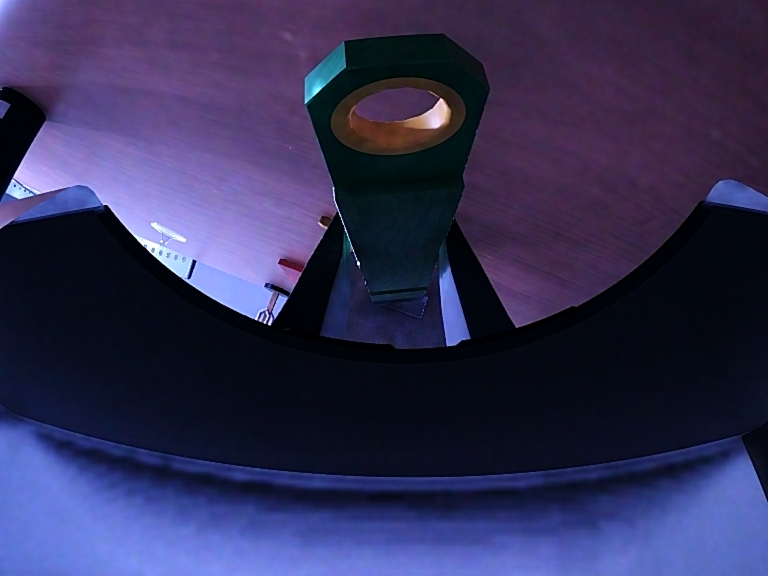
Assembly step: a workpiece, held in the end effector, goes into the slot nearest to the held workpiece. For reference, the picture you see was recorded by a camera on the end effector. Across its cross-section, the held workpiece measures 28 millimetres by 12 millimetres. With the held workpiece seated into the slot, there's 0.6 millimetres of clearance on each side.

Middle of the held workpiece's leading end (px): (397, 292)
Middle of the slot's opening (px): (400, 299)
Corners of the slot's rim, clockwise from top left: (380, 280), (428, 297), (420, 318), (372, 301)
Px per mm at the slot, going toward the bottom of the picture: 1.7
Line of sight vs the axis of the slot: 12 deg
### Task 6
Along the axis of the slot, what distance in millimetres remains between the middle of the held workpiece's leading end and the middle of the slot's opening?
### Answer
Can't tell exactly from nearly end-on: about 0 to 4 mm. A side view would help.
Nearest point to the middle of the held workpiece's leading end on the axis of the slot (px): (400, 298)
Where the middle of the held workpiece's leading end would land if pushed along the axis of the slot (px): (397, 292)
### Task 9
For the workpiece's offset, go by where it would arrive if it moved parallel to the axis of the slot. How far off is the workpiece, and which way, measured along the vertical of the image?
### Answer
4 mm toward the top
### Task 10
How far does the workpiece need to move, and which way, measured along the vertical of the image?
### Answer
4 mm toward the bottom
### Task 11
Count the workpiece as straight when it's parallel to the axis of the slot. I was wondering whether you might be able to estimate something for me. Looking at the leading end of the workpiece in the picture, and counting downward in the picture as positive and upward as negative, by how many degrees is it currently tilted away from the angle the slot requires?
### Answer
-3°
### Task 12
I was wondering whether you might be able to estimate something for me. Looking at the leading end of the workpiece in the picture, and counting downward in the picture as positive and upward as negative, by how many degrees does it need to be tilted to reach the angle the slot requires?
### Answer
+3°
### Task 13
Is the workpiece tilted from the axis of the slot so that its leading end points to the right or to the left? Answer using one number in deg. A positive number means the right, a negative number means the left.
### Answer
0
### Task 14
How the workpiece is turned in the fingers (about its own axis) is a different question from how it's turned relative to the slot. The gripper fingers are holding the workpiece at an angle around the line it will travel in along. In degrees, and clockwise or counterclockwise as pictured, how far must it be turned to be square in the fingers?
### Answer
6 degrees, clockwise
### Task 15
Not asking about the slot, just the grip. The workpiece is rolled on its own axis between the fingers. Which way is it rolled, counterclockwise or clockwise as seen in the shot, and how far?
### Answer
Counterclockwise, 6°
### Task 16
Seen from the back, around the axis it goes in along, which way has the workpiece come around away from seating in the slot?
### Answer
Counterclockwise
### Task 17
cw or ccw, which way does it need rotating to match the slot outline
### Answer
cw
